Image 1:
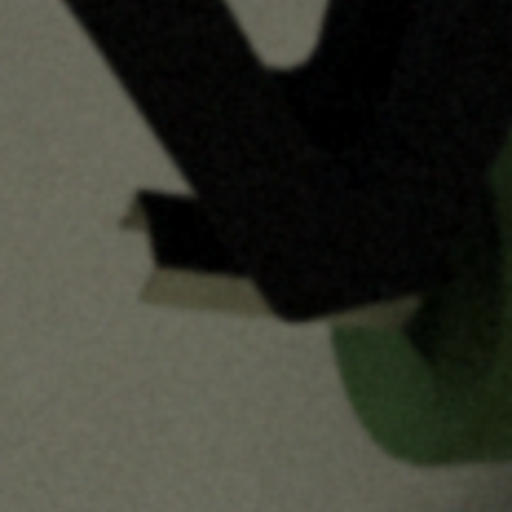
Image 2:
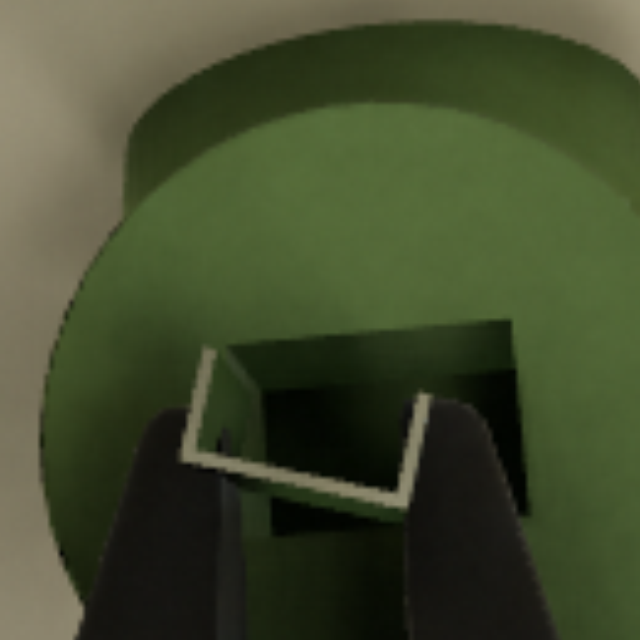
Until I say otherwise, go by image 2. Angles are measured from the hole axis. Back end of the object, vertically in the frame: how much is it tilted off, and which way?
4.8°, down
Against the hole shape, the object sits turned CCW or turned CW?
CW
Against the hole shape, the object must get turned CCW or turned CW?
CCW
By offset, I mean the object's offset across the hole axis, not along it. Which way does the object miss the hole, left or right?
left
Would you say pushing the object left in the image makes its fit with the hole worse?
Yes
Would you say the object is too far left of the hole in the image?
Yes
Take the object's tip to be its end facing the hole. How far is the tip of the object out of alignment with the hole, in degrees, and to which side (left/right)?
3.8 degrees, left
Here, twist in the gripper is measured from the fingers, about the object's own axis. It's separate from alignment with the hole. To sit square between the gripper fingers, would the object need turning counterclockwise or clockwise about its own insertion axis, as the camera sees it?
Counterclockwise
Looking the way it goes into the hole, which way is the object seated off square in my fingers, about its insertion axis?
Clockwise
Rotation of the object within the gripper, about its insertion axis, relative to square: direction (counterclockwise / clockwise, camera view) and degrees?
clockwise, 14.1°
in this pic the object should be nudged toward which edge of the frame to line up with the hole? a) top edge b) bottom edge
a
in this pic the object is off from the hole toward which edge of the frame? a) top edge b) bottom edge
b
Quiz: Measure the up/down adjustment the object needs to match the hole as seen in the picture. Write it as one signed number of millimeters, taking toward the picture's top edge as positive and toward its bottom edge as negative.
+1.8 mm
